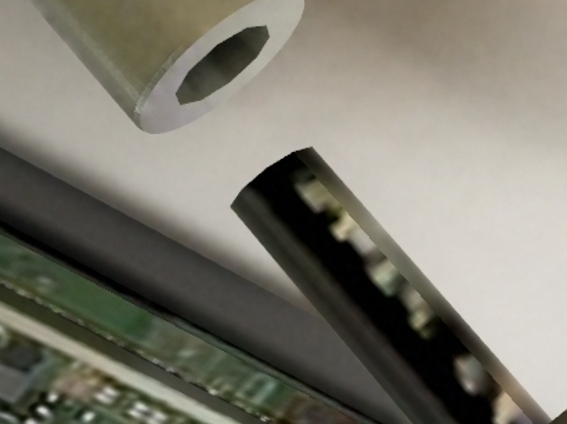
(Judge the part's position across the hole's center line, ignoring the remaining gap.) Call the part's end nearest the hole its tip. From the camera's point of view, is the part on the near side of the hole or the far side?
The far side.

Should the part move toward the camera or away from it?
toward

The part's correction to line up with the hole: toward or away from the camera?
Toward

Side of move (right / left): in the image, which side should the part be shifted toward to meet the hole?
Right

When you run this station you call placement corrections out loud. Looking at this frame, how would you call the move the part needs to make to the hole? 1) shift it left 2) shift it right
2
